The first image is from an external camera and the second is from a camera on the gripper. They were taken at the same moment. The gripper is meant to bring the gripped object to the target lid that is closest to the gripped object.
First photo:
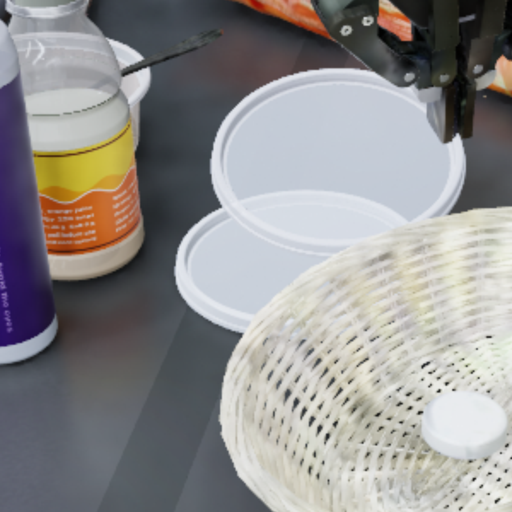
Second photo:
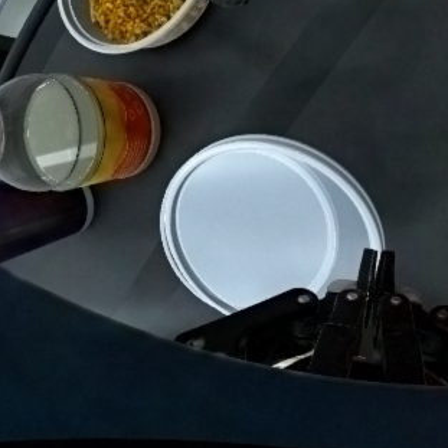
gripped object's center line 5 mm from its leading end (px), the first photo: (338, 156)
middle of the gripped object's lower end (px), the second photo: (269, 243)
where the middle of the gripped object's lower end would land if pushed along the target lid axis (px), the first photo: (340, 231)
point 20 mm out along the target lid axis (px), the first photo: (299, 216)
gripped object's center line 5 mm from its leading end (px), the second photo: (266, 248)
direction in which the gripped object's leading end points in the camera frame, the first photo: [-0.03, 0.64, 0.77]
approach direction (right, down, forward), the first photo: [-0.01, 0.82, 0.57]
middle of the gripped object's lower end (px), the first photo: (338, 164)
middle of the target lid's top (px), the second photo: (243, 235)
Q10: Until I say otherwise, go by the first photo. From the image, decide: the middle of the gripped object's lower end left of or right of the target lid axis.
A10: right
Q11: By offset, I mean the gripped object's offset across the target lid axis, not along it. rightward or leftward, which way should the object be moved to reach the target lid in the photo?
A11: leftward
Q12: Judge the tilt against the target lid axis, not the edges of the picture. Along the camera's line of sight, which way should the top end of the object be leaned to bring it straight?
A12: Away from the camera
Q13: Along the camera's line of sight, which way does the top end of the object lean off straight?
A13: Toward the camera
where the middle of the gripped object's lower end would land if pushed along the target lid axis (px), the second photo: (281, 225)
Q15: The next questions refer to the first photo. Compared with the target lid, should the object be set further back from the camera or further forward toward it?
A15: Further forward
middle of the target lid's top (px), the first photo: (301, 252)
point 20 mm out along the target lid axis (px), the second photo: (234, 245)
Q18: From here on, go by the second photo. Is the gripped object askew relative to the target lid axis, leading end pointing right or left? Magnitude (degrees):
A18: right, 7°
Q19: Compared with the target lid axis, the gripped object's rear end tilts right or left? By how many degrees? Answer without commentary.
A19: left, 7°
